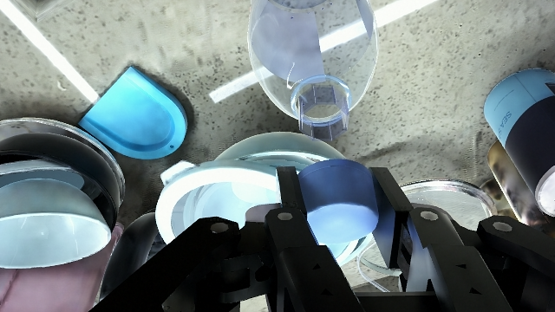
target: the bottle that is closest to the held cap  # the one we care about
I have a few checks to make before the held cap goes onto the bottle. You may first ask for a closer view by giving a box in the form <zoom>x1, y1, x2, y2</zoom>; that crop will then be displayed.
<zoom>180, 10, 430, 260</zoom>
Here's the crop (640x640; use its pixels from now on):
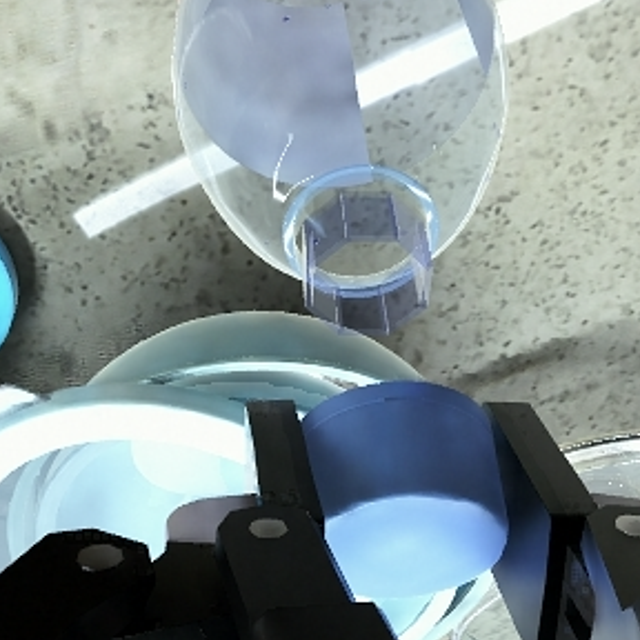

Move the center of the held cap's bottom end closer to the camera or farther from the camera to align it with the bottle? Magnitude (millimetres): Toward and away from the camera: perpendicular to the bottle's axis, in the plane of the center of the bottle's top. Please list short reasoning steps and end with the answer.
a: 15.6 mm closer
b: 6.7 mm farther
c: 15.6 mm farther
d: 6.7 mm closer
Leading end at (389, 443), bottle at (368, 287)
Gap along the axis ≈ 47.7 mm
Pushed straight on, it lands at (363, 258)
Its miss has a component of 29.4 px closer to the camera
Scale that way ≈ 4.41 px/mm
Offset = 29.4 / 4.41 = 6.7 mm
Answer: b

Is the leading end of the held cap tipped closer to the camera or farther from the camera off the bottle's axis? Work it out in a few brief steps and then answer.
If it were straight, the held cap would be seen about 45° from end-on
It's seen about 55° from end-on
Its back end leans 55 - 45 = 10° farther from the camera, so its leading end points closer to the camera
Answer: Closer

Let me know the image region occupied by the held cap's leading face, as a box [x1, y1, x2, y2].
[289, 379, 491, 498]

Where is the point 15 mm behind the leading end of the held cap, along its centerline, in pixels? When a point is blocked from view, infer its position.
(400, 529)

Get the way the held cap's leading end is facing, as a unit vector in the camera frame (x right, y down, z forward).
[-0.02, -0.77, 0.63]

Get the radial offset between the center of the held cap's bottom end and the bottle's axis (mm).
6.7 mm
